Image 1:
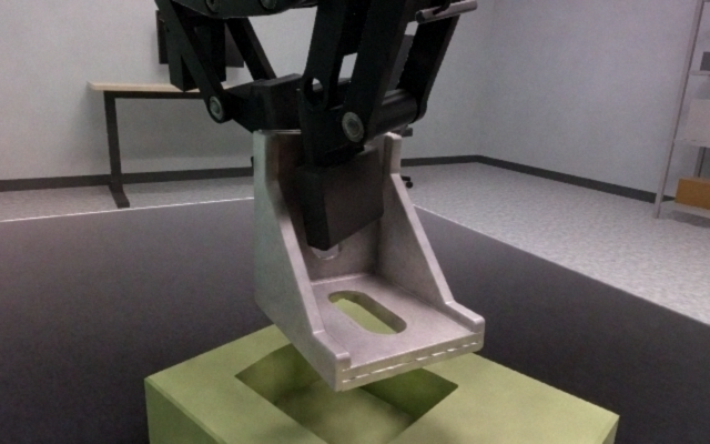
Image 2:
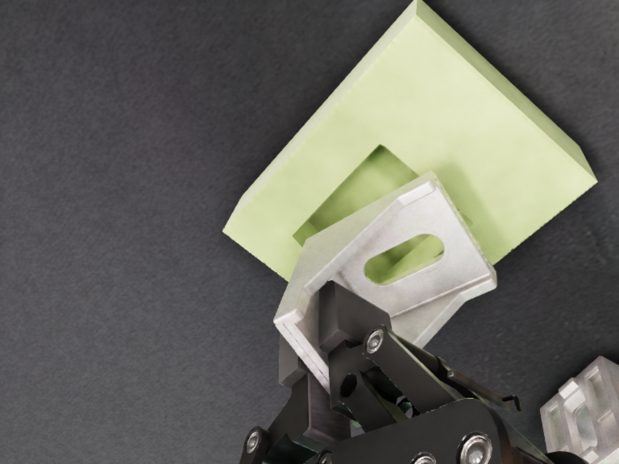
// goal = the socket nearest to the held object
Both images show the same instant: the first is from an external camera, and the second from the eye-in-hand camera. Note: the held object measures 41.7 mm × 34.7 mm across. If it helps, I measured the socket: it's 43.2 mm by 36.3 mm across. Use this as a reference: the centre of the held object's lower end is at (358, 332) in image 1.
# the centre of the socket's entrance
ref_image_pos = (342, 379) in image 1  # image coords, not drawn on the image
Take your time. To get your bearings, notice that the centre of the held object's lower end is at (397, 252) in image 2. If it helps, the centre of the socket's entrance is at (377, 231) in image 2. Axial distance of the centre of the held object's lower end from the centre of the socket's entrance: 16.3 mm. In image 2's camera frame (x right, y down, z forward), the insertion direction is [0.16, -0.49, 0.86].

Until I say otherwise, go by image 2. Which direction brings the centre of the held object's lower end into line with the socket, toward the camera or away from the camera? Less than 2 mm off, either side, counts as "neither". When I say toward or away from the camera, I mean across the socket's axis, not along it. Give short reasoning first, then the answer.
Image 2: leading end at (397, 252), socket at (377, 231)
Image 1: leading end at (358, 332), socket at (342, 379)
Let g be the gap along the axis, d the offset away from image 2's camera, and s the offset to the right in image 2
s ≈ 6.4 mm
In image 2 it looks 4.8 mm out along the axis: 0.49 g + 0.87 d - 0.03 s = 4.8
In image 1 it looks 9.9 mm out along the axis: 0.84 g + 0.05 d - 0.55 s = 9.9
Solving: g = 16.2 mm, d = -3.4 mm
Answer: away
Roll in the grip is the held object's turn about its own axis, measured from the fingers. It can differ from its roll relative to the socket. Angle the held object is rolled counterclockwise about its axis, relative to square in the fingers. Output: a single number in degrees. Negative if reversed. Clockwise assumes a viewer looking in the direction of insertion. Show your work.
Across its leading end, its midline runs from (342, 278) to (457, 223)
Square in the fingers, that would run from (354, 291) to (445, 209)
So it's rolled about 16° clockwise
Answer: -16
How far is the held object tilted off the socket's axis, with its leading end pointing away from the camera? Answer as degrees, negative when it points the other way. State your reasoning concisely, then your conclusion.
Leading end at (397, 252)
30 mm back along its center line: (390, 316)
If it were straight, that would be at (392, 319)
The difference has a component of 2.4 px toward the camera
At about 3.47 px/mm, that's 2.4 / 3.47 = 0.7 mm
Its tail end leans asin(0.7 / 30) = 1° that way, so its leading end points away from the camera
Answer: +1
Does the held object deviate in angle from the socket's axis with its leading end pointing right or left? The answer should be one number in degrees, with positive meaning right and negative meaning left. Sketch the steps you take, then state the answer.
Leading end at (397, 252)
30 mm back along its center line: (390, 316)
If it were straight, that would be at (392, 319)
The difference has a component of 1.9 px left
At about 4.36 px/mm, that's 1.9 / 4.36 = 0.4 mm
Its tail end leans asin(0.4 / 30) = 1° that way, so its leading end points right
Answer: +1
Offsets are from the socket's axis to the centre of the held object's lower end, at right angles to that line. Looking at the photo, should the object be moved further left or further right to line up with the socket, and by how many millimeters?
Further left, 6.4 mm
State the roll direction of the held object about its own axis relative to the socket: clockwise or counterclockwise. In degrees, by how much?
clockwise, 16°
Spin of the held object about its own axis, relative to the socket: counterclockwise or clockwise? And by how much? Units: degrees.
clockwise, 16°
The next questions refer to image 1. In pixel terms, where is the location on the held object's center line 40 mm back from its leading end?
(371, 148)
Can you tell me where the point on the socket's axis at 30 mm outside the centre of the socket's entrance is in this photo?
(347, 262)
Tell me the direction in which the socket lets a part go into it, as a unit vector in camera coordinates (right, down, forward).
[-0.04, 0.96, 0.28]
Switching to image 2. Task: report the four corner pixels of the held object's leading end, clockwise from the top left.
(335, 268), (449, 211), (464, 235), (350, 289)
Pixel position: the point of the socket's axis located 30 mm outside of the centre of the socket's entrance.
(369, 288)
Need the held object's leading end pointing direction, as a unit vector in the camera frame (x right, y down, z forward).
[0.17, -0.47, 0.87]
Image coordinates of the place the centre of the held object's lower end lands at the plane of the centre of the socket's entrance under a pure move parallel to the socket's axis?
(400, 223)
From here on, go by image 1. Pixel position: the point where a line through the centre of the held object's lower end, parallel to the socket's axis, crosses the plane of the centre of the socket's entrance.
(355, 396)
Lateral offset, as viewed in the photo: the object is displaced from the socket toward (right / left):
Right
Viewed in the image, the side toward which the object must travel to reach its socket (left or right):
Left
